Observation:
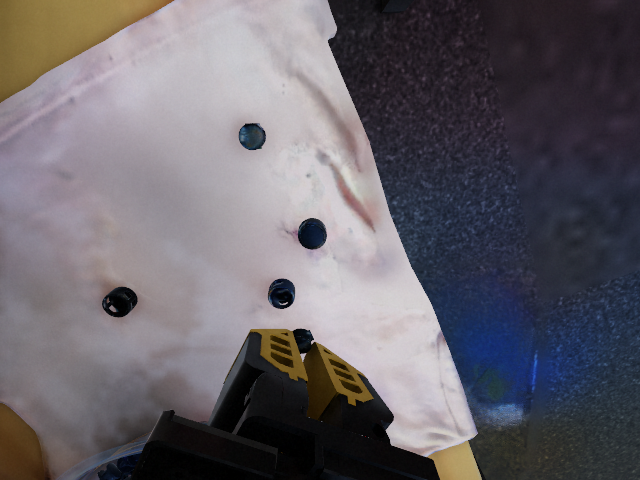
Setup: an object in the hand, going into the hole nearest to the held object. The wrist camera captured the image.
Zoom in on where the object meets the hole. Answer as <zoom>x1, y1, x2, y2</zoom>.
<zoom>230, 280, 340, 390</zoom>
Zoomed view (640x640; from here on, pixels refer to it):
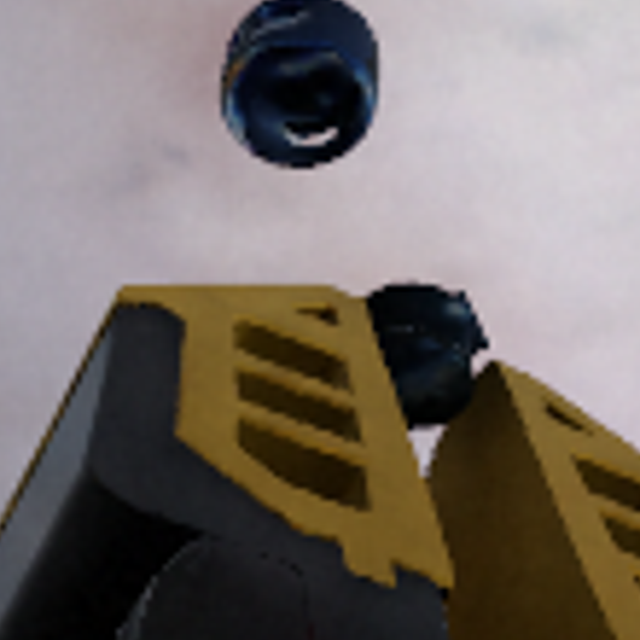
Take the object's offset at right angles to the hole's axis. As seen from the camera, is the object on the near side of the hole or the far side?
far
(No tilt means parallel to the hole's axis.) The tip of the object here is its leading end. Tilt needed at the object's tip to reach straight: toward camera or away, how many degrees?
Away, 11°
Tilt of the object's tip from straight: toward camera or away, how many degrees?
Toward, 11°
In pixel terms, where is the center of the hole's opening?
(297, 103)
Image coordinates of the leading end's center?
(417, 327)
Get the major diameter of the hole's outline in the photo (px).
130 px
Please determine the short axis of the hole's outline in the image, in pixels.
112 px
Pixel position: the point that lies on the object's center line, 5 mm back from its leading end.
(411, 365)
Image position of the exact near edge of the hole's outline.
(302, 46)
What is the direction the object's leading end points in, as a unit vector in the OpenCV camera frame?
[0.07, -0.51, 0.86]
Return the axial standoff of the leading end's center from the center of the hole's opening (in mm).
11.1 mm
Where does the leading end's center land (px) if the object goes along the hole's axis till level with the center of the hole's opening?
(419, 262)
